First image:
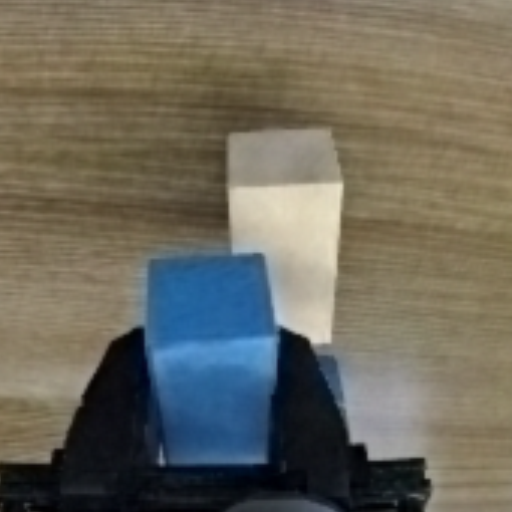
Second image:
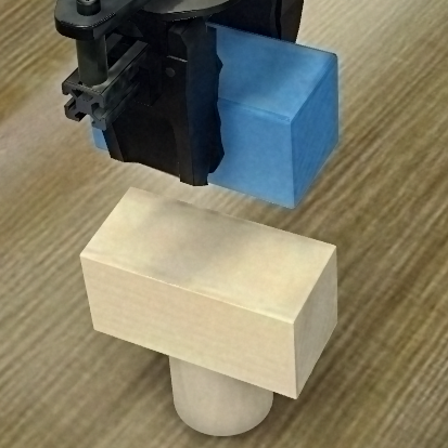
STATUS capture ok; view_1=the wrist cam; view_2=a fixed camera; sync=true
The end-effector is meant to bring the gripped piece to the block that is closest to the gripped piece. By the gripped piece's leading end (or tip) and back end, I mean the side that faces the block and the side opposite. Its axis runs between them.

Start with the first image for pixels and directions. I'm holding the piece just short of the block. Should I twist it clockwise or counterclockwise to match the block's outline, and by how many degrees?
Counterclockwise, 2.5 degrees.
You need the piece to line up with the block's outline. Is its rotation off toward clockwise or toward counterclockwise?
It's off toward clockwise.
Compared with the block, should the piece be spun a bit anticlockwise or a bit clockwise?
anticlockwise
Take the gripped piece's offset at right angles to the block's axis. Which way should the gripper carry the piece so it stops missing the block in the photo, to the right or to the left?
It should carry it to the right.
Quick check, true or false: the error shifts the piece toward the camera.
False
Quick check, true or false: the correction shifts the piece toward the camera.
True
